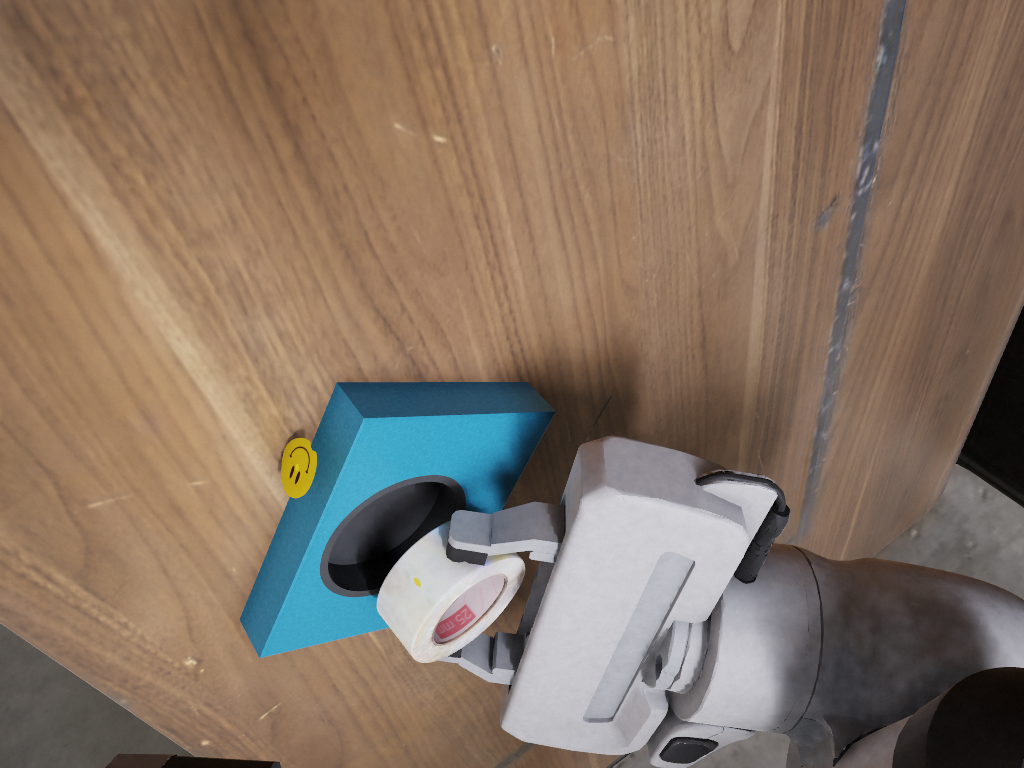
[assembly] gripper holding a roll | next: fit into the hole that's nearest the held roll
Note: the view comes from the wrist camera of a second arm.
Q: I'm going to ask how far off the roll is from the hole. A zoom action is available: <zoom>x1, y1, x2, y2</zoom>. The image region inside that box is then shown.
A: <zoom>280, 440, 560, 720</zoom>
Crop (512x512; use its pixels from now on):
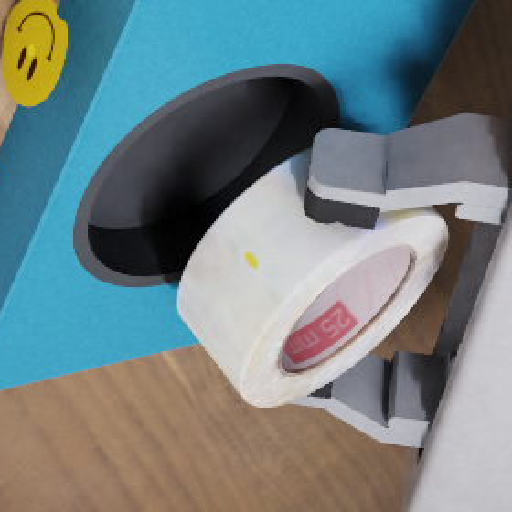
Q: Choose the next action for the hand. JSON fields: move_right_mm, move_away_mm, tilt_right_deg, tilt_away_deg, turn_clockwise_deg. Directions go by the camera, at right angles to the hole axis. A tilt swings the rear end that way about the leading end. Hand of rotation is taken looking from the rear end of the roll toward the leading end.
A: {"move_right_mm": -6.5, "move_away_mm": -22.8, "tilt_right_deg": -5, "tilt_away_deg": -5, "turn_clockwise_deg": 0}
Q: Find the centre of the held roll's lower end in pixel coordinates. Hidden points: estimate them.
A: (279, 233)
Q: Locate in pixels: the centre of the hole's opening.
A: (210, 180)
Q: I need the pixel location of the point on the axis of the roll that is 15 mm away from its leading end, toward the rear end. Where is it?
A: (314, 274)
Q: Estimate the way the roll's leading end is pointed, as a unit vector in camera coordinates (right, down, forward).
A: [-0.64, -0.60, 0.48]
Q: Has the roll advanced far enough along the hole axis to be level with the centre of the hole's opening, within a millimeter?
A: no
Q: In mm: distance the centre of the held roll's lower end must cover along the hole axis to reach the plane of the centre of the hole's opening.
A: 11.2 mm
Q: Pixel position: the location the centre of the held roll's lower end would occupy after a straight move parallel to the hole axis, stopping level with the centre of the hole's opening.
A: (257, 202)
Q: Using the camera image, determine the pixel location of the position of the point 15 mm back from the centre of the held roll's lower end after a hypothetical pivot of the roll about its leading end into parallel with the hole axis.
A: (309, 275)
